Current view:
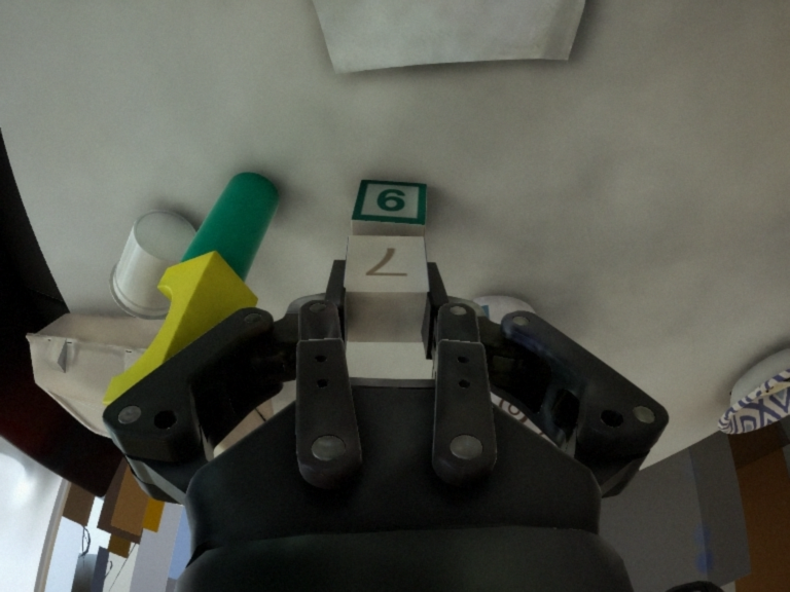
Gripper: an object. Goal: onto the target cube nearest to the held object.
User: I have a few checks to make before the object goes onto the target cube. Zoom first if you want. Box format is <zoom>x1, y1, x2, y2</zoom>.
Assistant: <zoom>300, 180, 460, 340</zoom>
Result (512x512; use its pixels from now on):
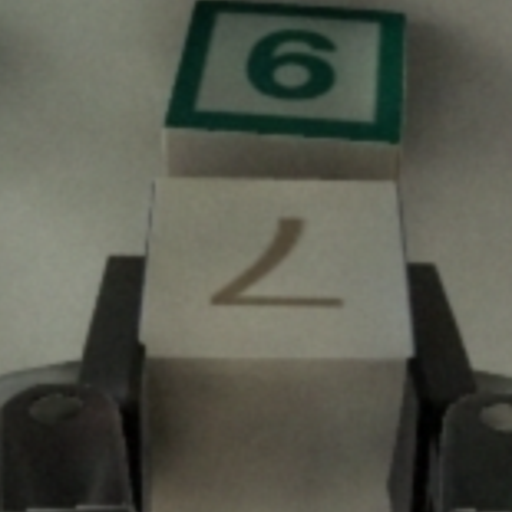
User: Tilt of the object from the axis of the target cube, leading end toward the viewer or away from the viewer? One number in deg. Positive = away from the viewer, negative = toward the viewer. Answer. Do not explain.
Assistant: 2
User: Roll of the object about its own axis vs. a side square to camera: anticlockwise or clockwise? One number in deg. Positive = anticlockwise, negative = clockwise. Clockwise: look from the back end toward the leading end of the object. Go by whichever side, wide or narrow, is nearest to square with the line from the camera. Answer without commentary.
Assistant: -1
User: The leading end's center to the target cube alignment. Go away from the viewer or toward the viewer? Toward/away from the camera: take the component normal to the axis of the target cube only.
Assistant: Toward
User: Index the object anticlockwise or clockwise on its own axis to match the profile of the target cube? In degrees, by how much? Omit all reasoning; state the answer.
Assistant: 0°
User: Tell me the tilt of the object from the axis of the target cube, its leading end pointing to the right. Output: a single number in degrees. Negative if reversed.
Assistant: -5
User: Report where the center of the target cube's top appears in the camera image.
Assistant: (279, 222)
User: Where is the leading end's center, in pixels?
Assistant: (273, 265)
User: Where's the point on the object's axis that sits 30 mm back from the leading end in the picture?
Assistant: (273, 445)
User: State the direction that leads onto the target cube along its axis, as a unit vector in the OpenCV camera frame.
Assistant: [0.08, -0.76, 0.65]
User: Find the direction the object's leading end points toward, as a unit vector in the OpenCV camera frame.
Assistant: [-0.02, -0.74, 0.67]
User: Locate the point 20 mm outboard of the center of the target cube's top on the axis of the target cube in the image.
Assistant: (264, 334)
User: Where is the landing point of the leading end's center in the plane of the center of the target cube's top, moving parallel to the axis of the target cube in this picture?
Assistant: (277, 235)
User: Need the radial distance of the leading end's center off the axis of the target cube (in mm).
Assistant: 2.4 mm
